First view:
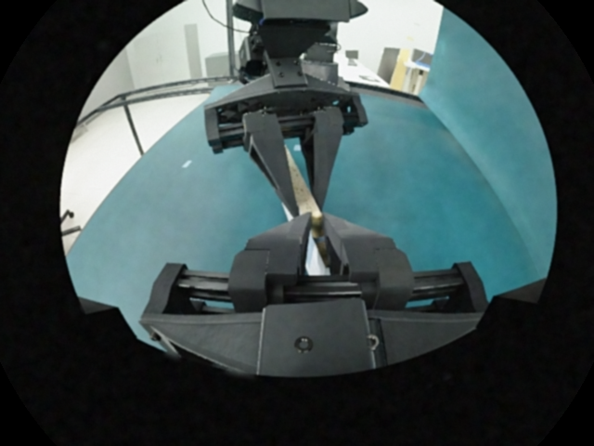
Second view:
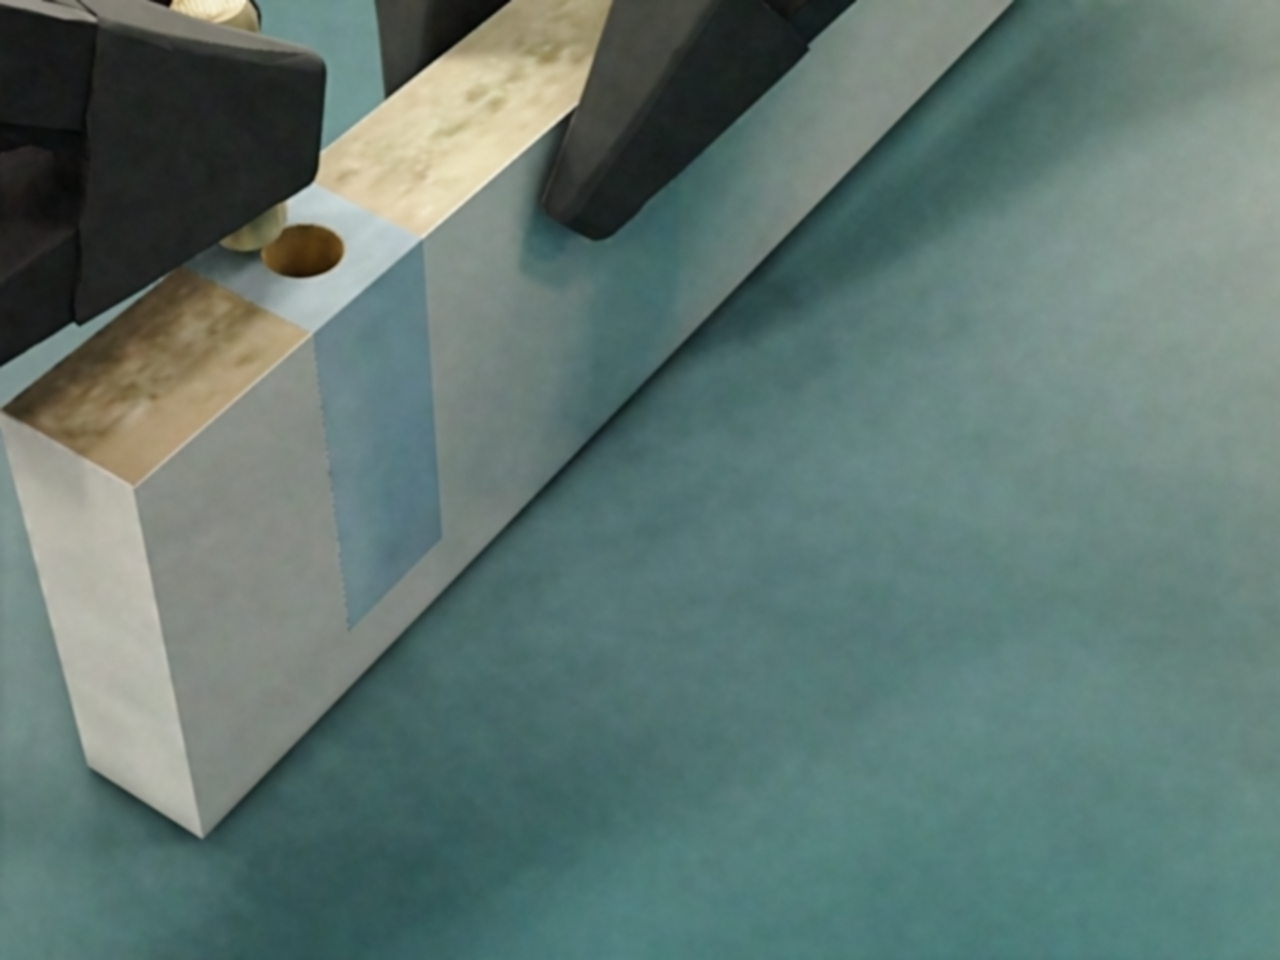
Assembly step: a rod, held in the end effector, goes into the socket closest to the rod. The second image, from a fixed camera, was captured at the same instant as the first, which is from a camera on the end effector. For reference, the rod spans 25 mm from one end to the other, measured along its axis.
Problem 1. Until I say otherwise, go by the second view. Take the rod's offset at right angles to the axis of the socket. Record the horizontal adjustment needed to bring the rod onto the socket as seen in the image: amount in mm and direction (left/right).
4.9 mm right

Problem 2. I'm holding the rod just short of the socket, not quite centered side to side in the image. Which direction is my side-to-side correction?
Rightward.

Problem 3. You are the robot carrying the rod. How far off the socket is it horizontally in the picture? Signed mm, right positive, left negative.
-4.9 mm

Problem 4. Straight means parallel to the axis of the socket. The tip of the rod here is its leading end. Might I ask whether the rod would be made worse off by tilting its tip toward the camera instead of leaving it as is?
Yes

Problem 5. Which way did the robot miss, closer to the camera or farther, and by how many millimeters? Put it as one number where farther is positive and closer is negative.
+1.9 mm

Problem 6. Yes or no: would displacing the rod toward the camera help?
Yes

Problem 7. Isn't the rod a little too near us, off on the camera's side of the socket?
No

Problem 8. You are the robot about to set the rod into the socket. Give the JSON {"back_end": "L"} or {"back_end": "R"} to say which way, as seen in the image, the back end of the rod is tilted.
{"back_end": "L"}

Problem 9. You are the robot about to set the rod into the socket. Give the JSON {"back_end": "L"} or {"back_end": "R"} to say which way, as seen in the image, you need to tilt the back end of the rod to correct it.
{"back_end": "R"}

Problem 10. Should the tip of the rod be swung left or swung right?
It should be swung left.
